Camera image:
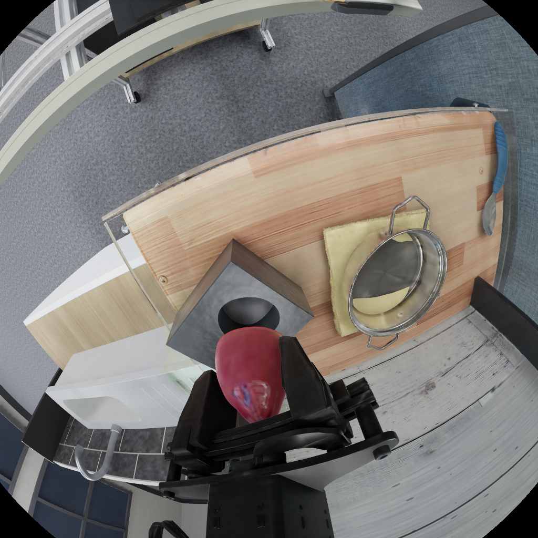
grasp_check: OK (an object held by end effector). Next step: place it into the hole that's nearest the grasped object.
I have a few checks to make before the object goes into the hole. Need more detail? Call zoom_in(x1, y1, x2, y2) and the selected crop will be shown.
zoom_in(140, 240, 360, 460)
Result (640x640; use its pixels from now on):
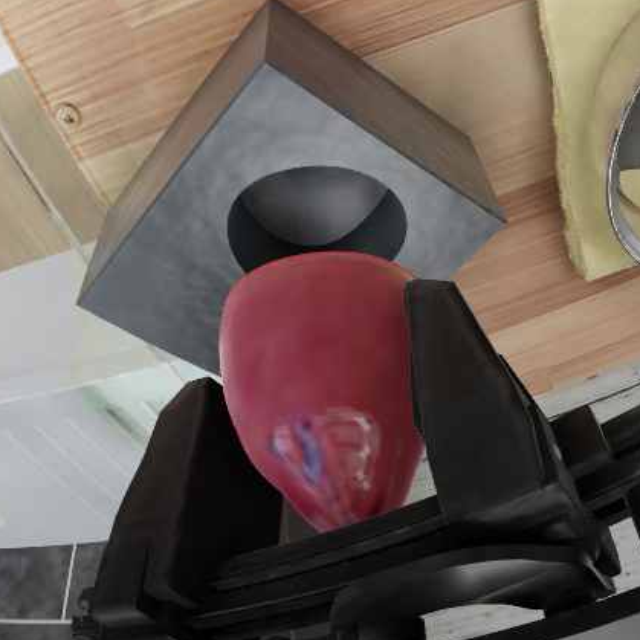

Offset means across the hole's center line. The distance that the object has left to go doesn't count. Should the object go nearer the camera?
No

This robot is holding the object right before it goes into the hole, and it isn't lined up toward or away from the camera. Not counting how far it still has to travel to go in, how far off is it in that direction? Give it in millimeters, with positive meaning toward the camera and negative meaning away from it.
+2.3 mm
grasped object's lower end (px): [326, 330]
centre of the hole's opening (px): [316, 241]
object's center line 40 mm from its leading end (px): [342, 507]
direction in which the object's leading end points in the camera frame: [-0.11, -0.45, 0.88]
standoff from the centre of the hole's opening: 31.7 mm
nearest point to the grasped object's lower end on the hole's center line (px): [323, 338]
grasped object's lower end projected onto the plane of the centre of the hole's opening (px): [319, 233]
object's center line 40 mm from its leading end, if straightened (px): [341, 505]
